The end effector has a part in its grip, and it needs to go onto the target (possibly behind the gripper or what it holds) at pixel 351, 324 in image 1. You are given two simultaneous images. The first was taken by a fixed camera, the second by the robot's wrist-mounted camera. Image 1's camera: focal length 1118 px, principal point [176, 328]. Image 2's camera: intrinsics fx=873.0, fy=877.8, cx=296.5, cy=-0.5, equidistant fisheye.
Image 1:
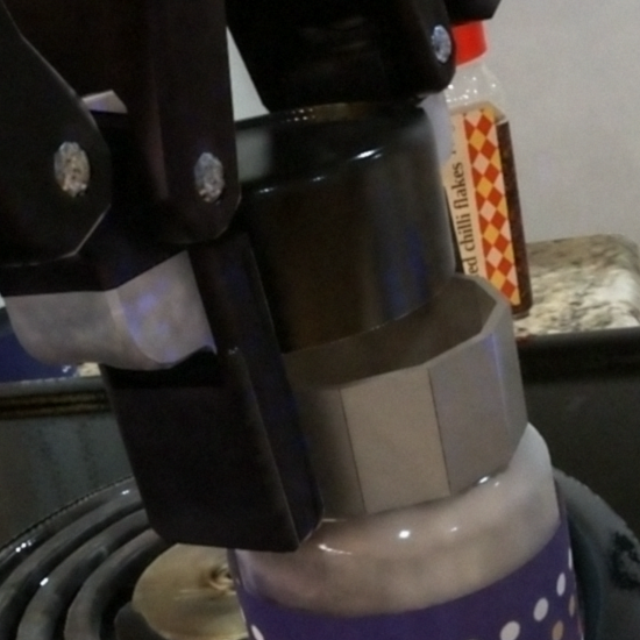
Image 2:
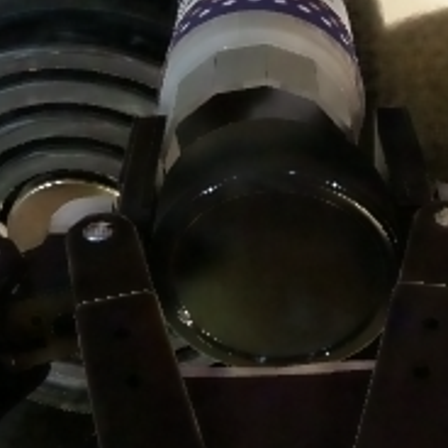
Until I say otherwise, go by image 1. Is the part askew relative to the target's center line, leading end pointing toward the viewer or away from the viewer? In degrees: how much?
1° away
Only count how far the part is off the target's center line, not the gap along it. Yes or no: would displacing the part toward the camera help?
Yes
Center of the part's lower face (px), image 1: [281, 299]
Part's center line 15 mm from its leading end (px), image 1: [257, 189]
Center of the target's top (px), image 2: [258, 171]
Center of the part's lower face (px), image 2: [273, 218]
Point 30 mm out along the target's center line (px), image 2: [258, 263]
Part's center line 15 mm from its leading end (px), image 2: [274, 263]
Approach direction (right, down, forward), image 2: [-0.04, -0.33, 0.94]
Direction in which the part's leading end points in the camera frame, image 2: [-0.04, -0.31, 0.95]
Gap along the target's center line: 5 mm
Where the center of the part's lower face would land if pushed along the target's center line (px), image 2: [272, 206]
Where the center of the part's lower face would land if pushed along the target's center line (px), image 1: [288, 330]
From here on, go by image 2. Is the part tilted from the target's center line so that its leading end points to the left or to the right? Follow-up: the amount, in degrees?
0°
